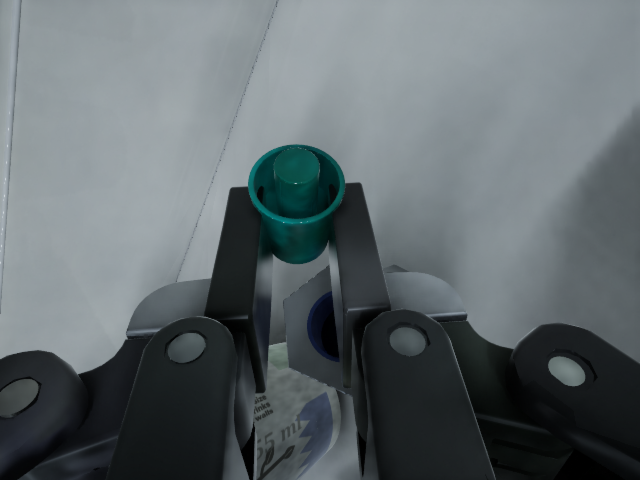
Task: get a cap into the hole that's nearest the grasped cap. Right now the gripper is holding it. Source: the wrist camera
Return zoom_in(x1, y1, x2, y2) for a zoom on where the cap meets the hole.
zoom_in(180, 150, 480, 450)
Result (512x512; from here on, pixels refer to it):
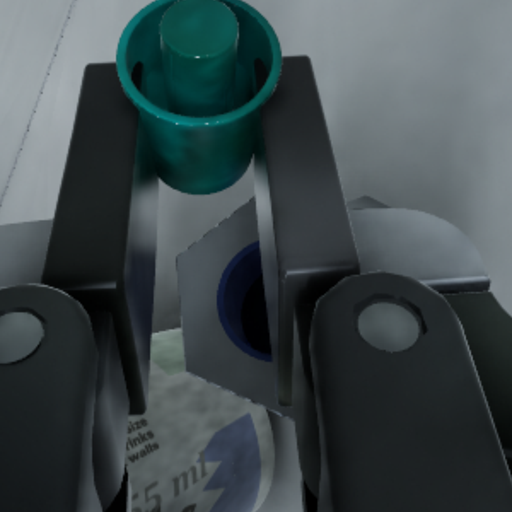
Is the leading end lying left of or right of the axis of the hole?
left
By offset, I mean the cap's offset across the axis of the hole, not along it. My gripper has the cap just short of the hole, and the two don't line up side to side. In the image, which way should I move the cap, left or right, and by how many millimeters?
Right, 7.0 mm
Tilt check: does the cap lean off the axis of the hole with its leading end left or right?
left
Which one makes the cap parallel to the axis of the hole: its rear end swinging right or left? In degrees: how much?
13° left
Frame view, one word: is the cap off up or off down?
up
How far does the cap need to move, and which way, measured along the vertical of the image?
16.1 mm toward the bottom
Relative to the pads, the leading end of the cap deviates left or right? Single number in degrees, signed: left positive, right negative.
+2
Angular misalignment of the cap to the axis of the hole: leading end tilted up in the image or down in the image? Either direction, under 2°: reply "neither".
down
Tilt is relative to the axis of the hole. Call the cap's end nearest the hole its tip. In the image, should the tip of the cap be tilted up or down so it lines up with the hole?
up
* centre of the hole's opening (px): (278,297)
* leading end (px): (200,147)
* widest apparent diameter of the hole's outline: 112 px
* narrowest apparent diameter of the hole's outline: 110 px
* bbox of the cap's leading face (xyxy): [146, 101, 253, 196]
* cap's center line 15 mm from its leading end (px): (199,90)
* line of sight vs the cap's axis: 28°
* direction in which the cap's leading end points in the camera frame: [-0.04, 0.47, 0.88]
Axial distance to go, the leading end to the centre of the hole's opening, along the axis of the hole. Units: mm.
Can't tell exactly when looking along the axis: probably 21 to 35 mm. A look from the side would settle it.
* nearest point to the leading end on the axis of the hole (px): (249,256)
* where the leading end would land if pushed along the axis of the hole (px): (237,208)
